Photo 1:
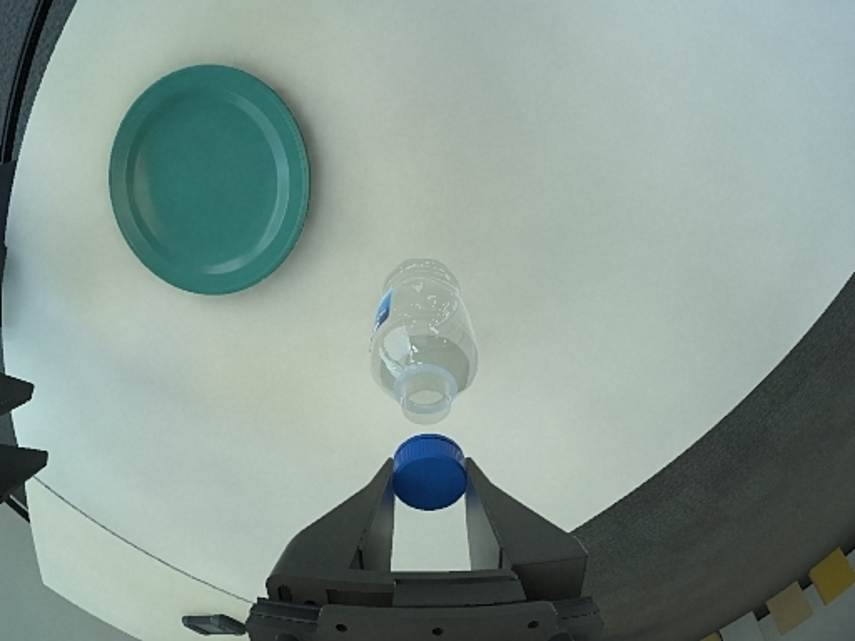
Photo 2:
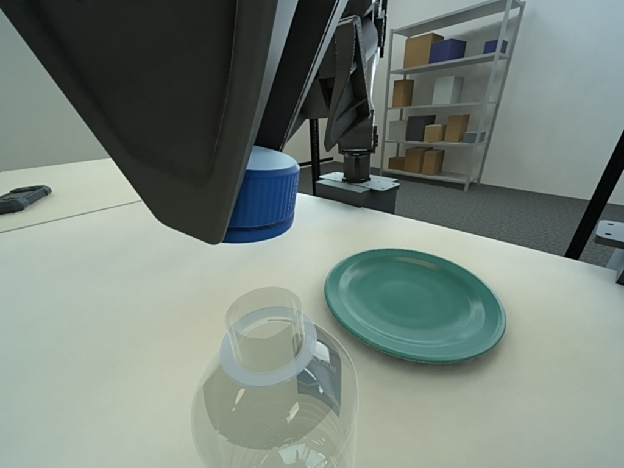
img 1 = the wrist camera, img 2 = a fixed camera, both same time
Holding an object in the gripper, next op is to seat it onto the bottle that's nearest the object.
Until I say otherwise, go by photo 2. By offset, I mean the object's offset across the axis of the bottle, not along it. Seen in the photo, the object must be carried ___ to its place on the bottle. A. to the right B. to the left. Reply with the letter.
A
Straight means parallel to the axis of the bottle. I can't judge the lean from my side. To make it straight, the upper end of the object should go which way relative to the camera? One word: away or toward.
away
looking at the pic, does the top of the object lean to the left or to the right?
right
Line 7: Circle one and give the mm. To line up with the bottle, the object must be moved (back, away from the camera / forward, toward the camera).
Forward, toward the camera, 1.2 mm
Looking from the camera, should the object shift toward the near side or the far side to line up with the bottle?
Near side
